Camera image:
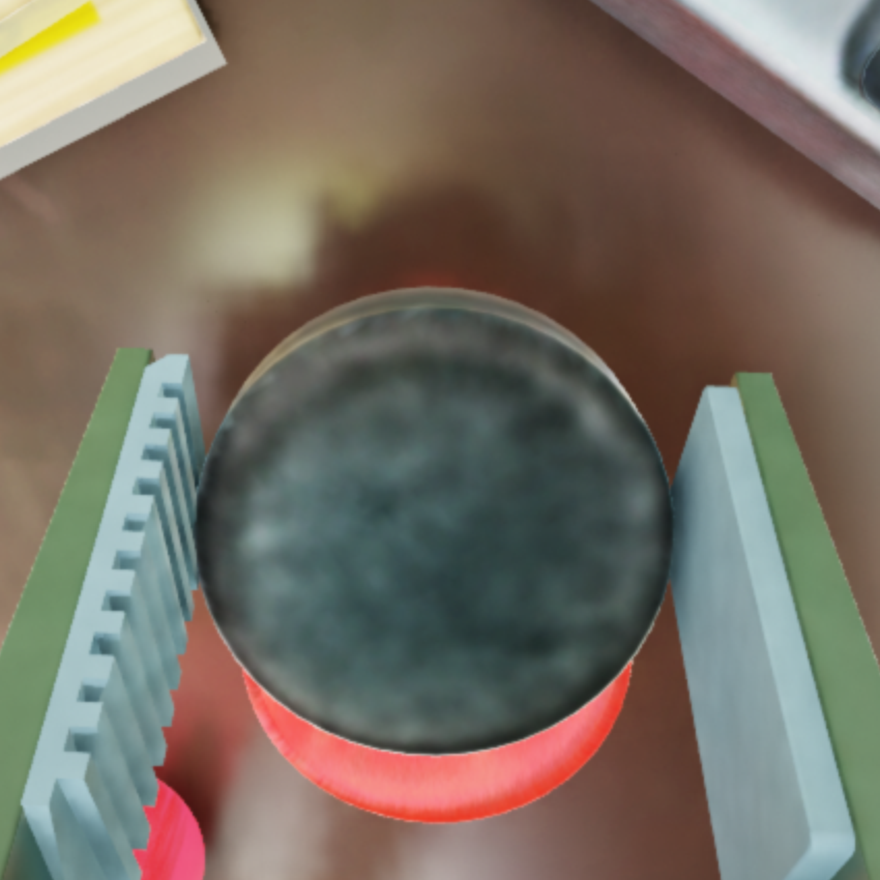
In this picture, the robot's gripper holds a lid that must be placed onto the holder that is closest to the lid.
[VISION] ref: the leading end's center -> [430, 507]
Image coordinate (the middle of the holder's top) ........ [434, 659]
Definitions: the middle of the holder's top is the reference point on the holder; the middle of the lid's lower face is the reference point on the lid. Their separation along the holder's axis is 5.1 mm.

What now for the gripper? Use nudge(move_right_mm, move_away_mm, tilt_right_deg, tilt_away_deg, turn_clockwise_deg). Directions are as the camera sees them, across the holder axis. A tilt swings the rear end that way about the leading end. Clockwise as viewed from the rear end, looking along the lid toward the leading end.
nudge(0.3, 23.2, -1, 1, 0)
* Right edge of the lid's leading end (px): [655, 505]
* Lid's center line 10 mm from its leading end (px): [431, 541]
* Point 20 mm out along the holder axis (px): [435, 753]
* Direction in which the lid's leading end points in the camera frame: [0.04, -0.28, 0.96]
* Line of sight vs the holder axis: 30°
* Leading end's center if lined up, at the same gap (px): [434, 681]
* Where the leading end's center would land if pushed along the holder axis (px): [430, 491]
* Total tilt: 1°
